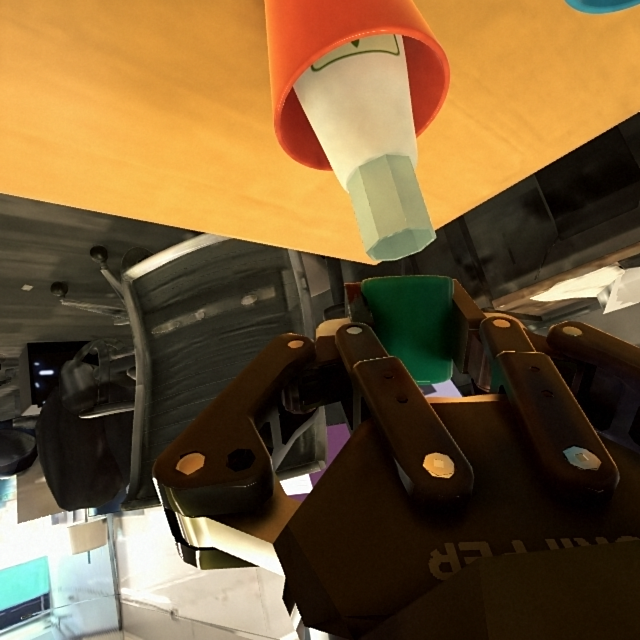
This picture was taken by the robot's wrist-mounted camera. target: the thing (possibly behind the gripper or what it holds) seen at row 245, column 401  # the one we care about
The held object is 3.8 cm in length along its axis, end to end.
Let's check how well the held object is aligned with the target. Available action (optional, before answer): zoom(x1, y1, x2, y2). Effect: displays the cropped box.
zoom(270, 170, 500, 400)
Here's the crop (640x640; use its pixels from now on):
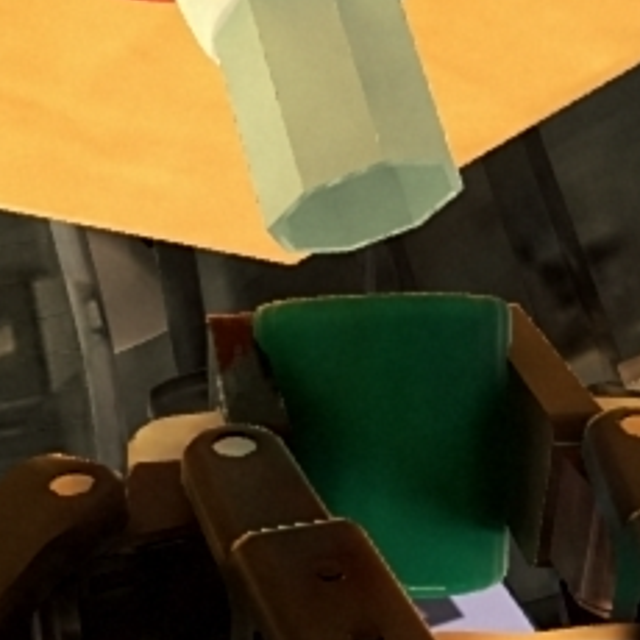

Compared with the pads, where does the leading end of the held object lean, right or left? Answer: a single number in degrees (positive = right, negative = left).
+2

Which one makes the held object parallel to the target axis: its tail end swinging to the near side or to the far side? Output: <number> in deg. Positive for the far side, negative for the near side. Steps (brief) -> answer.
If it were straight, the held object would be seen about 72° from end-on
It's seen about 86° from end-on
Its tail end leans 86 - 72 = 14° to the far side, so its leading end points to the near side
=> -14

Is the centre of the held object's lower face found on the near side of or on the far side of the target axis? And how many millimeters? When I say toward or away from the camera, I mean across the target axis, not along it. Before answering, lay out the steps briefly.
Leading end at (378, 302), target at (365, 210)
Gap along the axis ≈ 15.0 mm
Pushed straight on, it lands at (349, 205)
Its miss has a component of 9.2 px to the near side
Scale that way ≈ 2.7 px/mm
Offset = 9.2 / 2.7 = 3.4 mm
=> 3.4 mm to the near side

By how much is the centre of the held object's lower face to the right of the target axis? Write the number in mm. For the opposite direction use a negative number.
-1.9

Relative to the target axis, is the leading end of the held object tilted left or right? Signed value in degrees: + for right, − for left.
+16

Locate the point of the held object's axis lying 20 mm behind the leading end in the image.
(380, 447)

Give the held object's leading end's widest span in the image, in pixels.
257

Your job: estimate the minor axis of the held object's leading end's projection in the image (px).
17

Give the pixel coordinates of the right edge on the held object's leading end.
(510, 298)

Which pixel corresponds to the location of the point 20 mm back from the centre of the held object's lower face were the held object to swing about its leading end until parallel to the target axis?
(420, 439)
